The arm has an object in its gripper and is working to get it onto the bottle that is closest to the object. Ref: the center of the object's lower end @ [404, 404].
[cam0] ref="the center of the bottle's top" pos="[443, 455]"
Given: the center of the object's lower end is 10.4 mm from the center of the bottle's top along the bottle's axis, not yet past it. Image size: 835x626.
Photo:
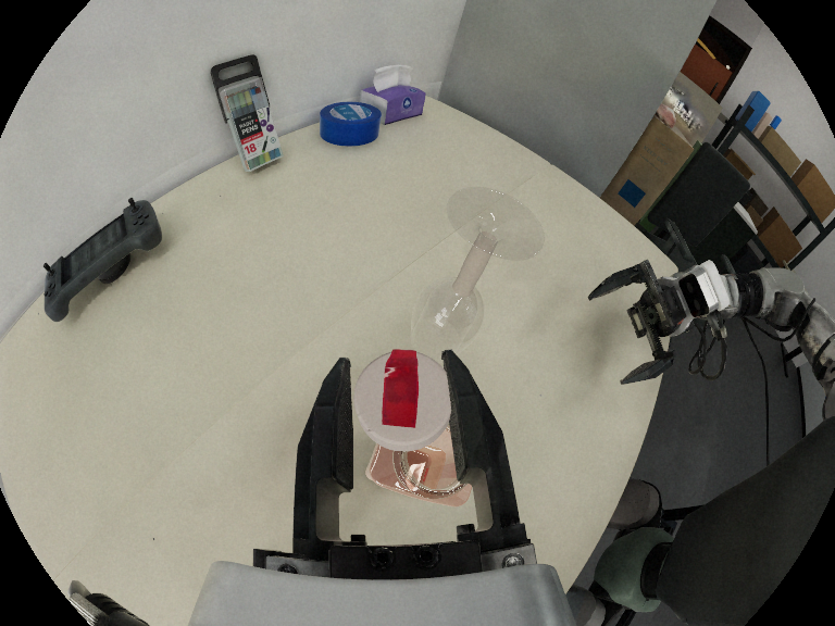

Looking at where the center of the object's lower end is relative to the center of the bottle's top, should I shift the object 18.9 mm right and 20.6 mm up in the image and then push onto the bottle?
No. That move goes the wrong way. Tilt the object's rear end 10 degrees right, pivoting on its leading end. Shift the object 18.9 mm right and 20.6 mm down in the image. Then guide it straight on.
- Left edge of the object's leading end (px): [356, 402]
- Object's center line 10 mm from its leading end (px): [403, 398]
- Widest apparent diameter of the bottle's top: 77 px
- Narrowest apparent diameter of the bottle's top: 76 px
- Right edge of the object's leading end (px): [452, 404]
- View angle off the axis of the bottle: 16 degrees
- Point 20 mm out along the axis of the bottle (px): [456, 450]
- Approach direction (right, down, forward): [-0.18, 0.51, 0.84]
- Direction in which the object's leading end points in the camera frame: [-0.01, 0.51, 0.86]
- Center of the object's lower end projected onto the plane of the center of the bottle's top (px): [401, 409]
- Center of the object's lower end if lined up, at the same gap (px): [449, 453]
